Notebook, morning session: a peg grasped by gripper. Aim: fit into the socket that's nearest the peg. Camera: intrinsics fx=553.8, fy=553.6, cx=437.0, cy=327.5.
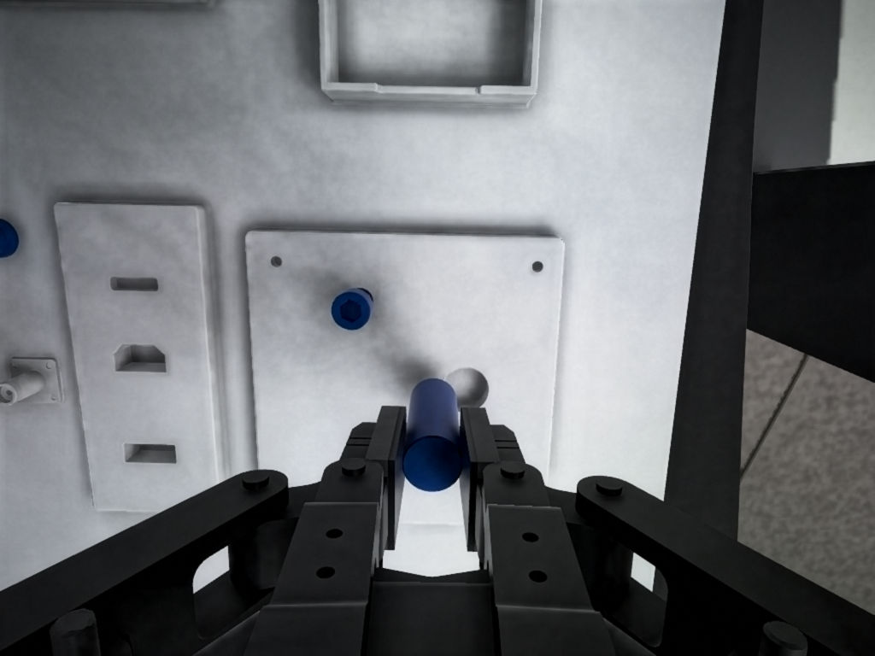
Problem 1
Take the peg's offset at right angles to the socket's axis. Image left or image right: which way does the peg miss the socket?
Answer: Image left
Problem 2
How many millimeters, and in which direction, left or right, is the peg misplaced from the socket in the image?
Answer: 11.2 mm, left
